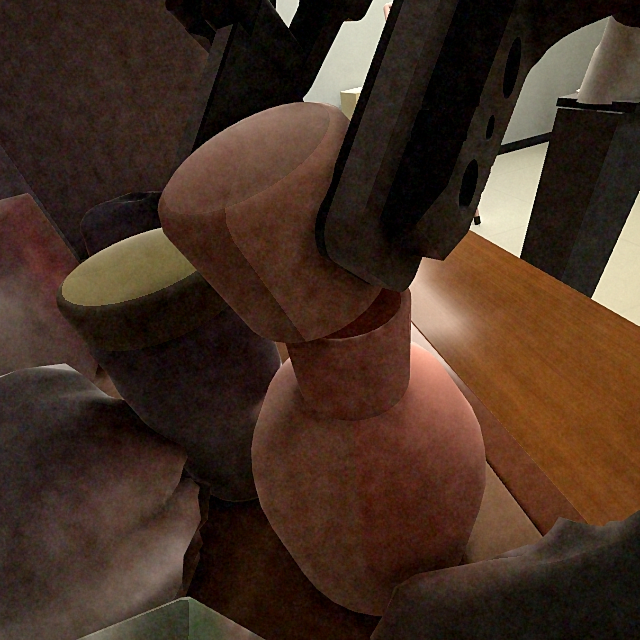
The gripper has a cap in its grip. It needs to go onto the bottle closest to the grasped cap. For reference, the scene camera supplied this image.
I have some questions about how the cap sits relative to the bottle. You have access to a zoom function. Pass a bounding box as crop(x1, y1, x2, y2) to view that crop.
crop(160, 110, 510, 460)
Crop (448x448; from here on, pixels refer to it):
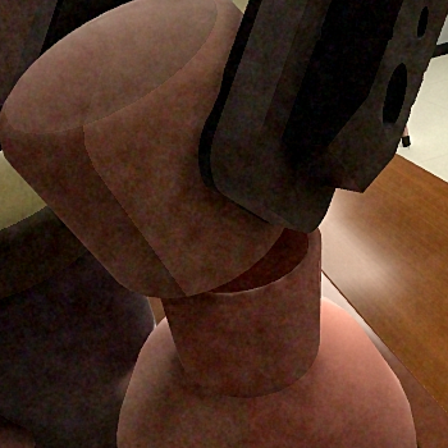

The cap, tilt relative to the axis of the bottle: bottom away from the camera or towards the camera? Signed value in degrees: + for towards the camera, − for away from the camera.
-12

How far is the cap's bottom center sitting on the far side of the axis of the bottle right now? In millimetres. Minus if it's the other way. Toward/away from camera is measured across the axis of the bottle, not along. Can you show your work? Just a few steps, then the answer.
Bottom at [191, 211], bottle at [233, 241]
Gap along the axis ≈ 6.4 mm
Pushed straight on, it lands at [198, 242]
Its miss has a component of 5.5 px away from the camera
Scale that way ≈ 3.34 px/mm
Offset = 5.5 / 3.34 = 1.6 mm
Final answer: 1.6

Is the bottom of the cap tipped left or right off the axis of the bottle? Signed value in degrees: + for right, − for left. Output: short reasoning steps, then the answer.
Bottom at [191, 211]
20 mm back along its center line: [136, 110]
If it were straight, that would be at [166, 88]
The difference has a component of 31.2 px left
At about 7.41 px/mm, that's 31.2 / 7.41 = 4.2 mm
Its top leans asin(4.2 / 20) = 12° that way, so its bottom points right
Final answer: 12
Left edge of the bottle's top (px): [148, 256]
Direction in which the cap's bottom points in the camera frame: [0.34, 0.57, 0.75]
